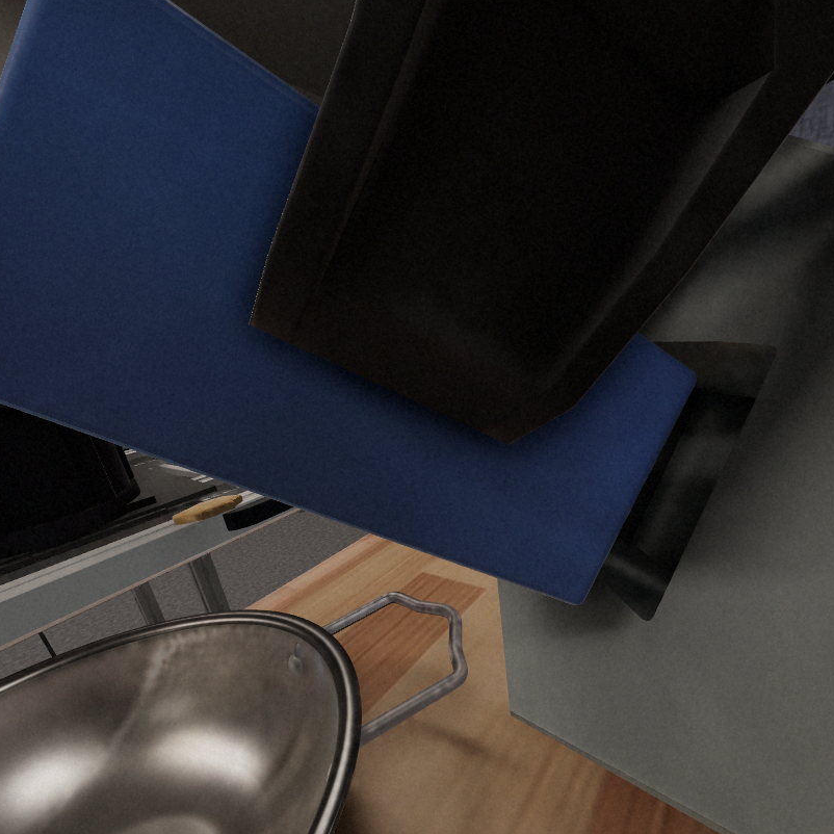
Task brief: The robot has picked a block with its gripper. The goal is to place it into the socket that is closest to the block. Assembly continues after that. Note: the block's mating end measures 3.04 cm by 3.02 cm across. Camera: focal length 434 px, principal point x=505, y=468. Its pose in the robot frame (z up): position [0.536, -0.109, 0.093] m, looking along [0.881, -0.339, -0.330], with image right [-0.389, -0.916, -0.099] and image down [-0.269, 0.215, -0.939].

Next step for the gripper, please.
Tilt the block's back end 6.1° down in the image and 2.8° towards the camera, pivoting on its leading end. Move the block 3.9 mm up in the image. Then guide it straight in.

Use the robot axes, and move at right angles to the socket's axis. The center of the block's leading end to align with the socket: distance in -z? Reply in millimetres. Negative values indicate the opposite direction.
-3.4

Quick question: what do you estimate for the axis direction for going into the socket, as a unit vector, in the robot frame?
[-0.06, -0.87, -0.49]

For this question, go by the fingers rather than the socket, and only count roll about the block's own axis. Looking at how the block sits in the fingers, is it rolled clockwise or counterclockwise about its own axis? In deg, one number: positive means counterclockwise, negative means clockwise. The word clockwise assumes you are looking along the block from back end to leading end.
0.9

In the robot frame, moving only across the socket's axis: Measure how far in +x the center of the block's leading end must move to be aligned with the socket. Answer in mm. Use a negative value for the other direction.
-0.3

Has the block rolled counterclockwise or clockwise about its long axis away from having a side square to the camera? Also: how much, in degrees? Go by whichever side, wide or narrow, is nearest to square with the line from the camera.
counterclockwise, 0.4°

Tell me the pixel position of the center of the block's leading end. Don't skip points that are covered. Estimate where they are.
x=584, y=466

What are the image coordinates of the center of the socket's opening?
x=624, y=453

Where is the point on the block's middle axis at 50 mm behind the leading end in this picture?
x=205, y=274

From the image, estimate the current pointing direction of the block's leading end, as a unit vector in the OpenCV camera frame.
[0.84, 0.39, 0.37]

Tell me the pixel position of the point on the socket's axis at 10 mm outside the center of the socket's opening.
x=569, y=431

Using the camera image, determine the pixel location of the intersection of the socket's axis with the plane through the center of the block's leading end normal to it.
x=595, y=442

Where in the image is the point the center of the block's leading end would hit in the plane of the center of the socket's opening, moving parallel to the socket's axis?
x=613, y=477
